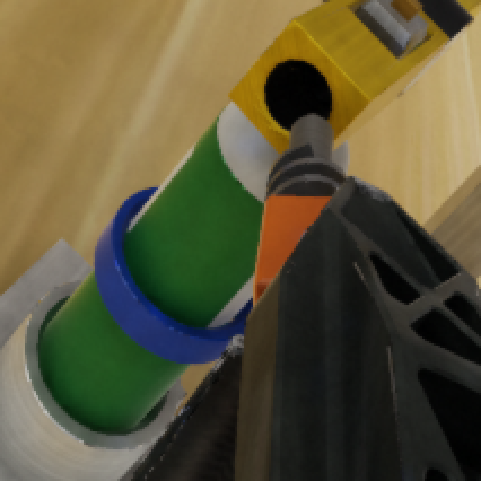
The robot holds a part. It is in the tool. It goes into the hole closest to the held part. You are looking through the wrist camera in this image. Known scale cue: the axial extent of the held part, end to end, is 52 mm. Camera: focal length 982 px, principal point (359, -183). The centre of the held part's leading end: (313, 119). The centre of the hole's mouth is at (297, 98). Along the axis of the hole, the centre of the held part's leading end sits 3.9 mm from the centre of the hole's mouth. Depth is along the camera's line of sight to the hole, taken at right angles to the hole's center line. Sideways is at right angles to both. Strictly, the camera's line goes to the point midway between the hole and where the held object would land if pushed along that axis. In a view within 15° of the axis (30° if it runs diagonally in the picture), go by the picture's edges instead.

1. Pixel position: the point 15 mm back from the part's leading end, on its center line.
(308, 176)
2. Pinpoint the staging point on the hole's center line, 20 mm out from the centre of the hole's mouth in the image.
(235, 138)
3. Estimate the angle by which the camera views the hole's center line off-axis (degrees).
33.0 degrees
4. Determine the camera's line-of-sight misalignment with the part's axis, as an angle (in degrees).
32.9 degrees
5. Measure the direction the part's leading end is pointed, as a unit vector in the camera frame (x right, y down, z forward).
[0.00, -0.27, 0.96]
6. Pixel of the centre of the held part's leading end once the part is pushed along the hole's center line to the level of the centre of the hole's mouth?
(323, 111)
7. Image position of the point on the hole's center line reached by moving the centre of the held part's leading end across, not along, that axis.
(286, 105)
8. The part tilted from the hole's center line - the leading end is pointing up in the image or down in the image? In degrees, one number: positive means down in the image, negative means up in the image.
-24.8
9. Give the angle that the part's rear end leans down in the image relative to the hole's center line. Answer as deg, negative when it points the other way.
+24.8
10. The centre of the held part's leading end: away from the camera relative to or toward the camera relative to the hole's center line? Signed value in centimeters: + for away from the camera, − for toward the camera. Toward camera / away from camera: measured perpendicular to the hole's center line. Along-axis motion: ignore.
-0.30
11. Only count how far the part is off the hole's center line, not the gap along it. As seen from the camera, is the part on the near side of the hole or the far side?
near
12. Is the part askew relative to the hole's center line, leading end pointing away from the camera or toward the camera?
Away
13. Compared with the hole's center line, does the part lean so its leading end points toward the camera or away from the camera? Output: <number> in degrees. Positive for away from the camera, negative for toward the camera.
+11.5
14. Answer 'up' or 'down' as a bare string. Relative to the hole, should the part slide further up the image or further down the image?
up
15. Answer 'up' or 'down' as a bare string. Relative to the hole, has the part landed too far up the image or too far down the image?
down
